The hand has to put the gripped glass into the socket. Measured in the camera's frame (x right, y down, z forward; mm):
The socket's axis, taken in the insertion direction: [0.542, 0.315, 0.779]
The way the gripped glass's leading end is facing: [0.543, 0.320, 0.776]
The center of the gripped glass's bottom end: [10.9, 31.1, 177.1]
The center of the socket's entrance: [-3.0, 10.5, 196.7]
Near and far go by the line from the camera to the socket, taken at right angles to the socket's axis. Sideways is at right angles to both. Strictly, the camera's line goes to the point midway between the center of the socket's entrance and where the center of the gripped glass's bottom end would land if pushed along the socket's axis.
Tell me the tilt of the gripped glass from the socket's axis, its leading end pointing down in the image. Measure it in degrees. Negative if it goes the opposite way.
0

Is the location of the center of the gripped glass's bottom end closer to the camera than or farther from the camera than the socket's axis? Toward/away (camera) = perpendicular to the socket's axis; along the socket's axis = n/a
closer

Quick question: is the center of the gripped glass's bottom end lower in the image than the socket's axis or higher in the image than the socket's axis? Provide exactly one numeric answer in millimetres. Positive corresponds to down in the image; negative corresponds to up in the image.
+15

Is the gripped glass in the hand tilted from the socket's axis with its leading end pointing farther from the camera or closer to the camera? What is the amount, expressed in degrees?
0°
